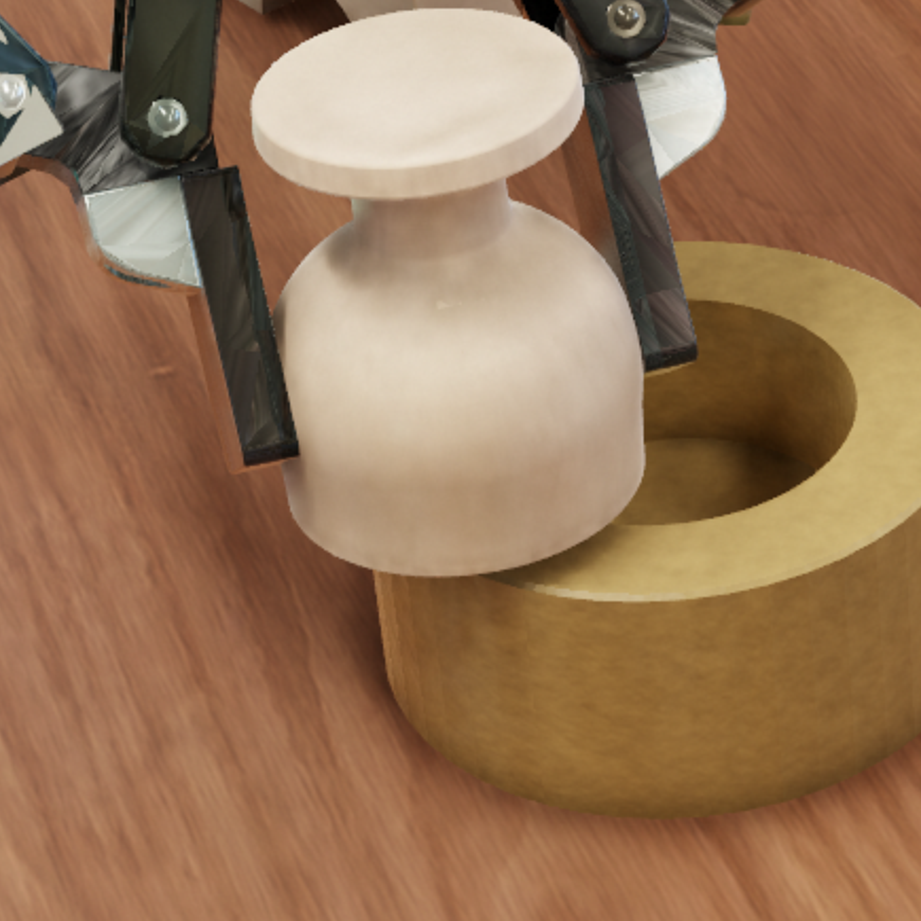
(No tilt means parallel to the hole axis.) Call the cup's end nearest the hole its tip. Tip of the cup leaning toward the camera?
Yes
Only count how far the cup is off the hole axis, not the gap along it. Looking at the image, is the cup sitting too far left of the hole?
Yes
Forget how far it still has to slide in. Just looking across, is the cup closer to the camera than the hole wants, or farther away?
closer
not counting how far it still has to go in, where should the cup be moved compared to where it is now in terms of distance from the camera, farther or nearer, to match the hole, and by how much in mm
farther, 14 mm
